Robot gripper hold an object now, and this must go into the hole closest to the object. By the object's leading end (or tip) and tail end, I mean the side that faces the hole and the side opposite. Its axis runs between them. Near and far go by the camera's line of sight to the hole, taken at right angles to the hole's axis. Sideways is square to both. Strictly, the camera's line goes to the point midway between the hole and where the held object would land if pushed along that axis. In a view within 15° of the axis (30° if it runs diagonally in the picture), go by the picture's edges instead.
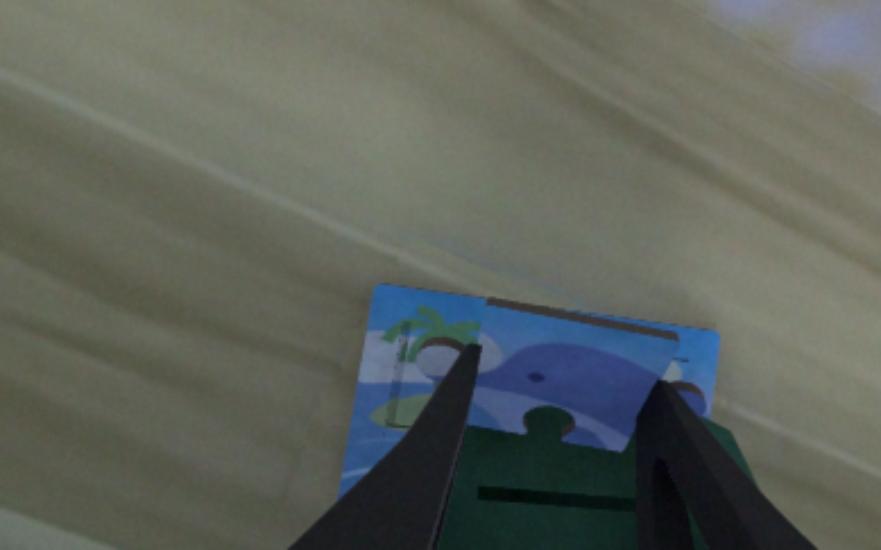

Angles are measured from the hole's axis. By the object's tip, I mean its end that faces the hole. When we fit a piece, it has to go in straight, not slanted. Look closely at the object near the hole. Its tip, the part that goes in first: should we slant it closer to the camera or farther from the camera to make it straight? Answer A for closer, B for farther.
A

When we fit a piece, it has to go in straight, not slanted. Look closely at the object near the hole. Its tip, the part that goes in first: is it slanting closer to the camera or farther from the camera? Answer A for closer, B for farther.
B

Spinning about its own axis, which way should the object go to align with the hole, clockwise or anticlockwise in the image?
It should go anticlockwise.

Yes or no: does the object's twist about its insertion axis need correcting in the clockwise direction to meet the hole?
No

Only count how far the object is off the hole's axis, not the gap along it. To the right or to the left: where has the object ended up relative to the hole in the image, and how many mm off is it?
To the left, 21.0 mm
